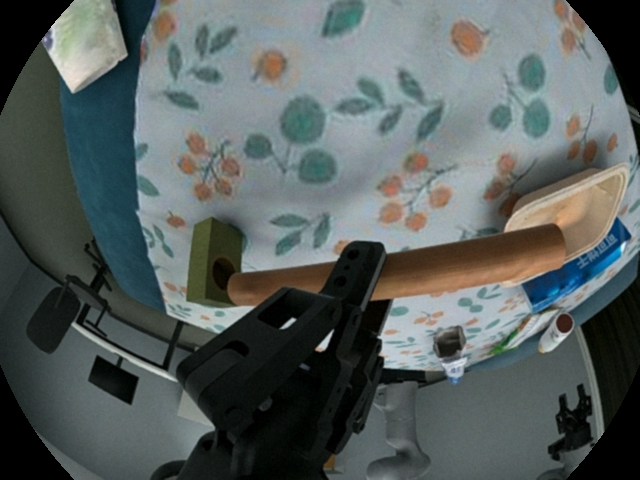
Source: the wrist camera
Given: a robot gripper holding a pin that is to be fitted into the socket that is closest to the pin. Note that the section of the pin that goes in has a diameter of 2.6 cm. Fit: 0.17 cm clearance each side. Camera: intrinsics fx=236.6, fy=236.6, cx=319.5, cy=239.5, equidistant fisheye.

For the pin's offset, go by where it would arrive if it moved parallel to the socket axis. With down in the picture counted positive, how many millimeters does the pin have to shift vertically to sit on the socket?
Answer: -14.5 mm
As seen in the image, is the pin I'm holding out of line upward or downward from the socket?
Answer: downward
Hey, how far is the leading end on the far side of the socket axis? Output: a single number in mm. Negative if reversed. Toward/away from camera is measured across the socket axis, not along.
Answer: -7.7
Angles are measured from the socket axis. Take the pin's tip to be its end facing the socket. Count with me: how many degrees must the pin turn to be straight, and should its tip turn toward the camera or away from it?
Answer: 5 degrees, toward the camera.
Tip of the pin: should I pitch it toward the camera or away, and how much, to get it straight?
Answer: Toward, 5°
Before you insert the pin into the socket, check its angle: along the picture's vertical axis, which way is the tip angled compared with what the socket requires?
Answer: Up
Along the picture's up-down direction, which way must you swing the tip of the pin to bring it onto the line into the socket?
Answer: Downward
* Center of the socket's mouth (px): (224, 274)
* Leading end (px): (237, 289)
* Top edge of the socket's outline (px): (221, 257)
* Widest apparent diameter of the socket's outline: 34 px
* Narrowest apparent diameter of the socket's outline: 23 px
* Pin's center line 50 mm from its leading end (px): (289, 285)
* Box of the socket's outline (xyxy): [212, 257, 236, 290]
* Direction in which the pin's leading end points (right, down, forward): [-0.89, 0.17, 0.43]
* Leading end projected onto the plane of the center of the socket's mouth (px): (222, 291)
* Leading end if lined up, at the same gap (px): (240, 270)
